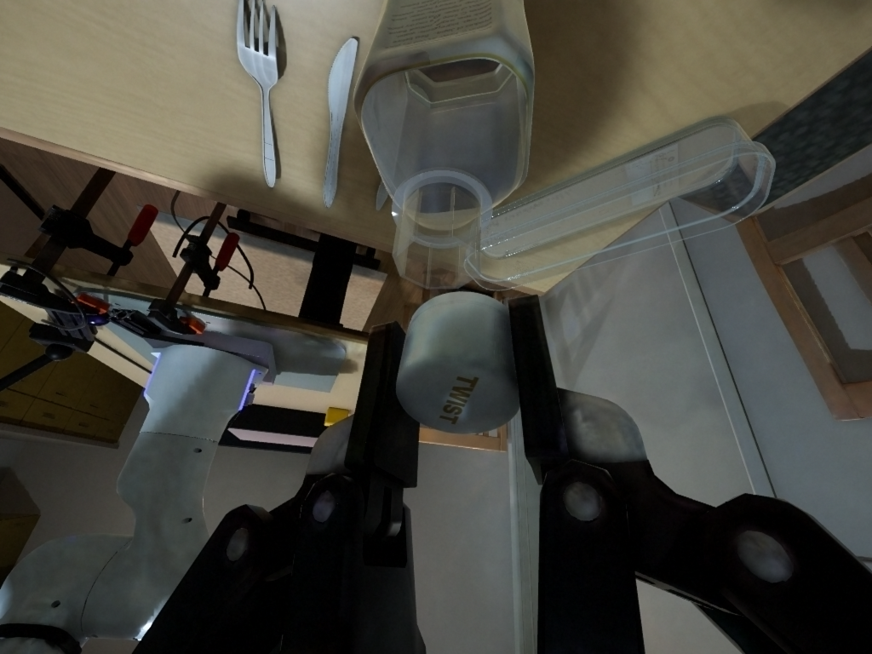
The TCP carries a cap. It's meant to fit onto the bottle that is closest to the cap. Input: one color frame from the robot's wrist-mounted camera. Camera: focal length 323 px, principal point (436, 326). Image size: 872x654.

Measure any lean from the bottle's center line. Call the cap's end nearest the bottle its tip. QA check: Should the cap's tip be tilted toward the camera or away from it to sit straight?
The tip should be tilted 23° toward the camera.
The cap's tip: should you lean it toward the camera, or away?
toward
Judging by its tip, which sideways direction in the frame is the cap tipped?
Right
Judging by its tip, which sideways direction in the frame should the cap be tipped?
Left
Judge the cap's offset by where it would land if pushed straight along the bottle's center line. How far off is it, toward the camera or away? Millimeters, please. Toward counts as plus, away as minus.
-7 mm
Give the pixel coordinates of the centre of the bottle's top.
(437, 265)
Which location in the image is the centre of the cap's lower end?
(463, 338)
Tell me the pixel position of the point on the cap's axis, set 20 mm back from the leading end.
(456, 395)
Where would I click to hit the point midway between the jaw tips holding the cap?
(459, 331)
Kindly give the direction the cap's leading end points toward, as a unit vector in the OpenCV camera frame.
[0.13, -0.64, 0.75]
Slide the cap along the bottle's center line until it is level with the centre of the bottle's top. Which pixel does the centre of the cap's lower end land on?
(464, 280)
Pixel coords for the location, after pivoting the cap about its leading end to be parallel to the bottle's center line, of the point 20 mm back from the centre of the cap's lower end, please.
(460, 410)
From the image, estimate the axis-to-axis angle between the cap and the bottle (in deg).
23 deg
